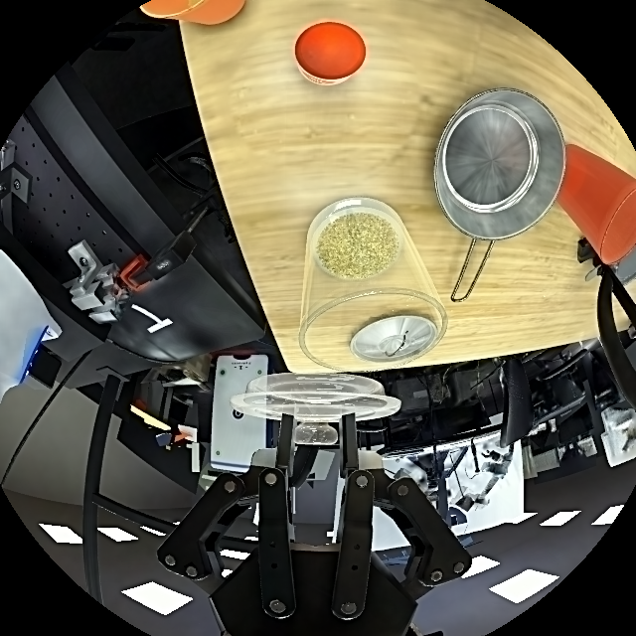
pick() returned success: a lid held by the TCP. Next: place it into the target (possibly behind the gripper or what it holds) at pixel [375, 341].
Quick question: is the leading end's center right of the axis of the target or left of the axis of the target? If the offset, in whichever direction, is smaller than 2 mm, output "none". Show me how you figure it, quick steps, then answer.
Leading end at (315, 389), target at (375, 341)
Gap along the axis ≈ 22.6 mm
Pushed straight in, it lands at (315, 354)
Its miss has a component of 60.8 px left
Scale that way ≈ 1.72 px/mm
Offset = 60.8 / 1.72 = 35.3 mm
=> left
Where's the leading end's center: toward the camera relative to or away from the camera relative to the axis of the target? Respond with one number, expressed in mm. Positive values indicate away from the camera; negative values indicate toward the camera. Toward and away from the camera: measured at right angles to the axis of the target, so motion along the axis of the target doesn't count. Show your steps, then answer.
Leading end at (315, 389), target at (375, 341)
Gap along the axis ≈ 22.6 mm
Pushed straight in, it lands at (315, 354)
Its miss has a component of 7.6 px away from the camera
Scale that way ≈ 0.83 px/mm
Offset = 7.6 / 0.83 = 9.2 mm
=> 9.2
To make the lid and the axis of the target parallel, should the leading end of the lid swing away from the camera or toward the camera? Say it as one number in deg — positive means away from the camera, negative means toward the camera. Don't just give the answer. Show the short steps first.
If it were straight, the lid would be seen about 70° from end-on
It's seen about 78° from end-on
Its rear end leans 78 - 70 = 8° away from the camera, so its leading end points toward the camera
=> 8
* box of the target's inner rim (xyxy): [304, 294, 443, 370]
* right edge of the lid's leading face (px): (383, 387)
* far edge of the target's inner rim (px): (371, 370)
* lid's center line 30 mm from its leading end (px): (314, 442)
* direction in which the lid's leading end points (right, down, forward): [0.02, -0.88, 0.48]
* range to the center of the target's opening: 14.2 cm
